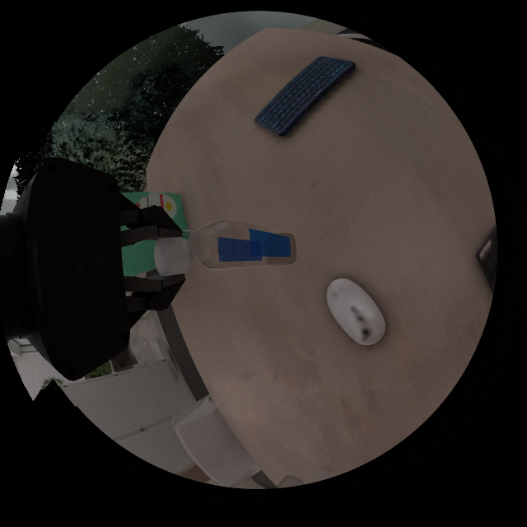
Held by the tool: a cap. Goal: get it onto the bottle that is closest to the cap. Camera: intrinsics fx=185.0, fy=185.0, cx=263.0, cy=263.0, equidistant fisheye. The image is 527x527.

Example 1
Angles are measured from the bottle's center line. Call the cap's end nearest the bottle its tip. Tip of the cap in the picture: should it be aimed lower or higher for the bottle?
lower
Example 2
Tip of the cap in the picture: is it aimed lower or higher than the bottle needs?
higher
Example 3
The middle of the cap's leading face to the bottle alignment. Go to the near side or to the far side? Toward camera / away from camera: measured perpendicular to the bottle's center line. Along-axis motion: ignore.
Far side
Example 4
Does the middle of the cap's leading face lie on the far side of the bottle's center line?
No
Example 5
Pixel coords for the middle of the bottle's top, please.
(181, 242)
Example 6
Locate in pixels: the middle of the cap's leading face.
(184, 254)
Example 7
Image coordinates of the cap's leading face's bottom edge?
(185, 271)
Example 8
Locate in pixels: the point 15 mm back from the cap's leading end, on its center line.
(169, 256)
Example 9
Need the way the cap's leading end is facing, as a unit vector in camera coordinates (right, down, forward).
[0.60, -0.10, 0.79]
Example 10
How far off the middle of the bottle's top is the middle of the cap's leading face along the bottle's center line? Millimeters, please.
7.3 mm
